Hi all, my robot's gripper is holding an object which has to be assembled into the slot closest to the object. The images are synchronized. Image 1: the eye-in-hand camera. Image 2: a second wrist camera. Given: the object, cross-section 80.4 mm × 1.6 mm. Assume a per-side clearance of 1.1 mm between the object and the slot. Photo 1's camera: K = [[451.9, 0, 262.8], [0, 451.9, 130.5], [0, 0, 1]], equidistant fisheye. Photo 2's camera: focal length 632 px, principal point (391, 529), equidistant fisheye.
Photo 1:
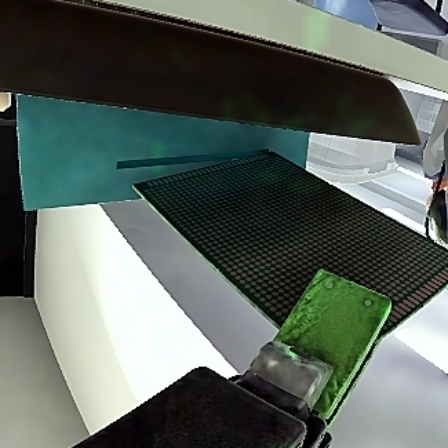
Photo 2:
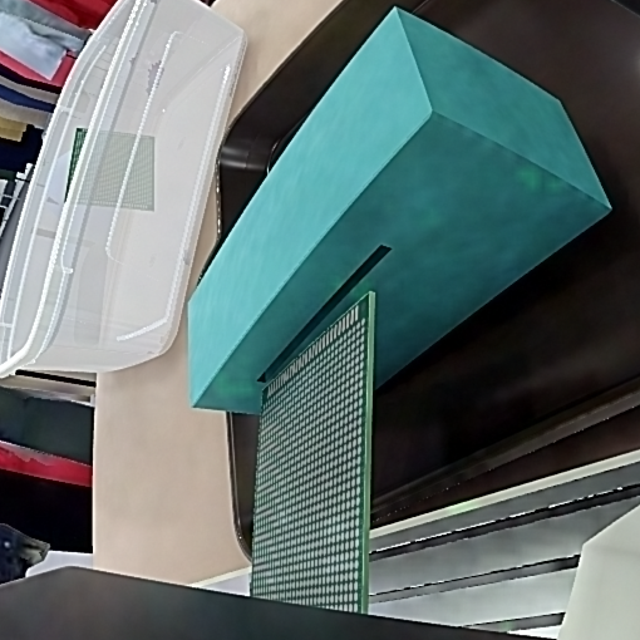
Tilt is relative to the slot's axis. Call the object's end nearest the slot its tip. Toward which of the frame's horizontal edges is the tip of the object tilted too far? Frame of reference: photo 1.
Toward the top edge
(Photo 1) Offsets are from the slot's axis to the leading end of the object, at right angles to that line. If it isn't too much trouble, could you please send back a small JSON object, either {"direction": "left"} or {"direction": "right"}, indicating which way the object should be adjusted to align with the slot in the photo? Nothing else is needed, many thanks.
{"direction": "left"}
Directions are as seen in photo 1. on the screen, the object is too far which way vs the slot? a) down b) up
a
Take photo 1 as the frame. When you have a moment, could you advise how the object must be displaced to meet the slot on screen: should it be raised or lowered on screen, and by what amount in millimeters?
Raised, 2.0 mm
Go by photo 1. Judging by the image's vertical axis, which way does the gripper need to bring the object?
Up
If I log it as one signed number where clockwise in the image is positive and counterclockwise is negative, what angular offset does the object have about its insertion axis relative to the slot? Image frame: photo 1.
-4°
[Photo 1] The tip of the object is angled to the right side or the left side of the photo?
It is angled to the left side.
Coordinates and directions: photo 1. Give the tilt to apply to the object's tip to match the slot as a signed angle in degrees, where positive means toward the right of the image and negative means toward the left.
+8°
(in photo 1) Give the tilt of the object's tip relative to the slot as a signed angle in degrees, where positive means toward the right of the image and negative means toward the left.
-8°
